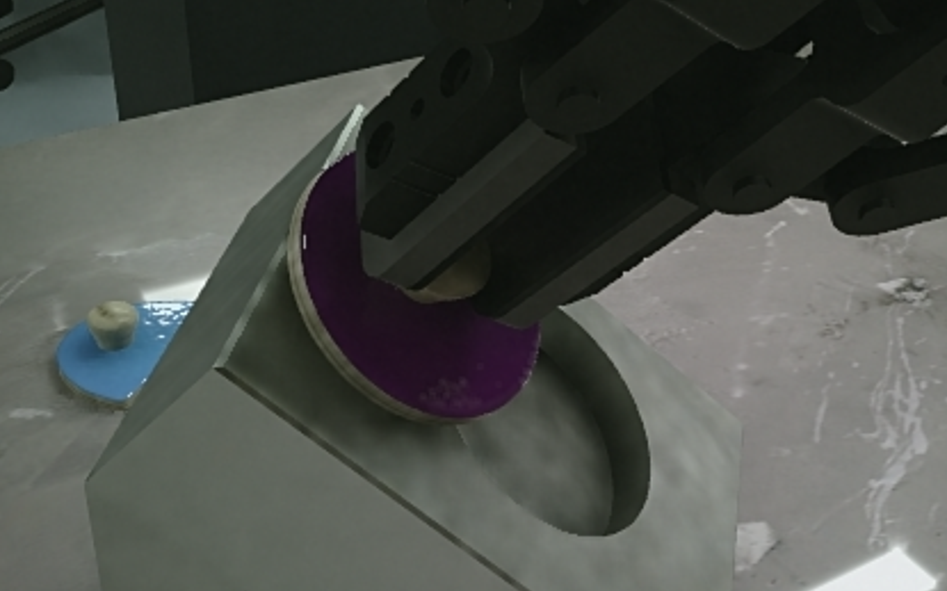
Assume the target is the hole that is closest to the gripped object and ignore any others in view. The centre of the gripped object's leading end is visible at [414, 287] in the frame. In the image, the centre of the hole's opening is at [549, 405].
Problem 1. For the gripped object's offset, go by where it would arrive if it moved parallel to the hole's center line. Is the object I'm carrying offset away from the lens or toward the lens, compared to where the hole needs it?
It's offset toward the lens.
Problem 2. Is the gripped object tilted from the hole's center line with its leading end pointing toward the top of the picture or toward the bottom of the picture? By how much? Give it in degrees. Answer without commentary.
Up, 5 degrees
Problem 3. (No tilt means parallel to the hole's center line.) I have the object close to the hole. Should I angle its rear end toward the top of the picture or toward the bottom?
Top
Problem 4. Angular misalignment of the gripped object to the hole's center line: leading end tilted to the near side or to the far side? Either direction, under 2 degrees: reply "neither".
Far side
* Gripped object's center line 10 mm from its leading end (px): [457, 258]
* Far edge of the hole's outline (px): [605, 352]
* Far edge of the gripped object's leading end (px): [495, 234]
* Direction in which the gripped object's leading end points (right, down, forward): [-0.68, 0.43, 0.59]
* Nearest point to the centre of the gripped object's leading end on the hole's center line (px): [565, 393]
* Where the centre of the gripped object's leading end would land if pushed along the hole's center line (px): [398, 300]
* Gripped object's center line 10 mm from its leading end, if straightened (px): [458, 249]
